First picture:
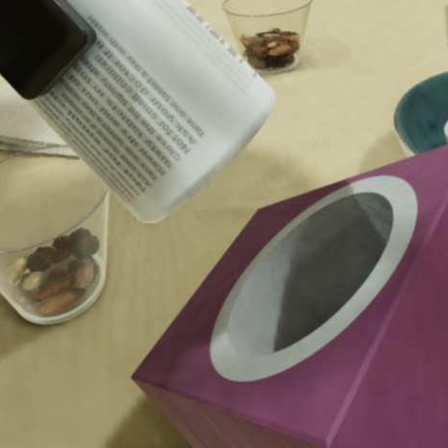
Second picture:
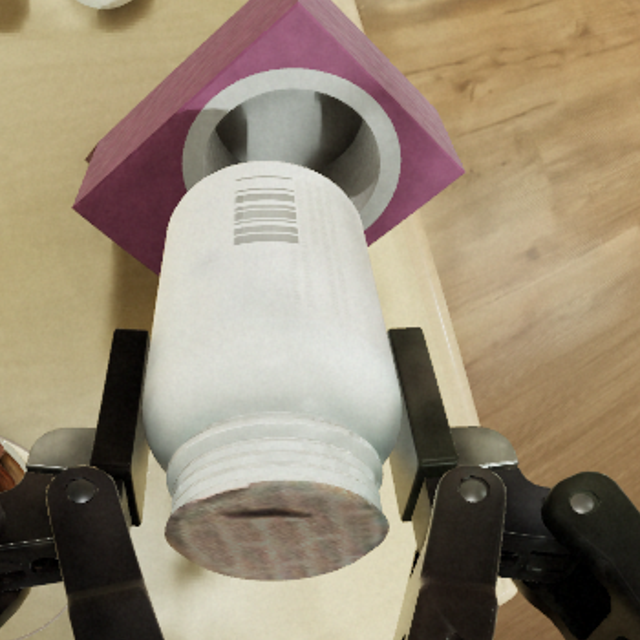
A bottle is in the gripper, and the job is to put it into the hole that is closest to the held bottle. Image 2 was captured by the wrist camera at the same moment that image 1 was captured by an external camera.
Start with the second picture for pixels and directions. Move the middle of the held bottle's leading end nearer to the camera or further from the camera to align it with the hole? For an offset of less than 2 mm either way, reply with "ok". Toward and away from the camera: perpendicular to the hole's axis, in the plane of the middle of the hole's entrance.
ok

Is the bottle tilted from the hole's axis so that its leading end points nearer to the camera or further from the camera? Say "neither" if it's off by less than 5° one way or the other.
neither

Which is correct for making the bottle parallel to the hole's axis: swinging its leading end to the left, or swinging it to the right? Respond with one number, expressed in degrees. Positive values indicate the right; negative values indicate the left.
+1

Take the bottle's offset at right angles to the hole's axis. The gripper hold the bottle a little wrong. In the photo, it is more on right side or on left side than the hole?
Left side

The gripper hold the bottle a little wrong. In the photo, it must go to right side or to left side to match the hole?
Right side
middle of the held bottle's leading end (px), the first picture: [212, 160]
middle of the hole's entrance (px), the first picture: [304, 266]
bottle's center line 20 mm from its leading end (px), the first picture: [161, 108]
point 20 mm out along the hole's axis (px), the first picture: [249, 209]
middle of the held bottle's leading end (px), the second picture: [265, 239]
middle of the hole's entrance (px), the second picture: [291, 169]
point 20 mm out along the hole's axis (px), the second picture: [294, 206]
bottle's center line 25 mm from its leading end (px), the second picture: [267, 303]
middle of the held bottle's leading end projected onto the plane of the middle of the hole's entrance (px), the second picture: [264, 170]
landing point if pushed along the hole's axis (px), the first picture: [300, 253]
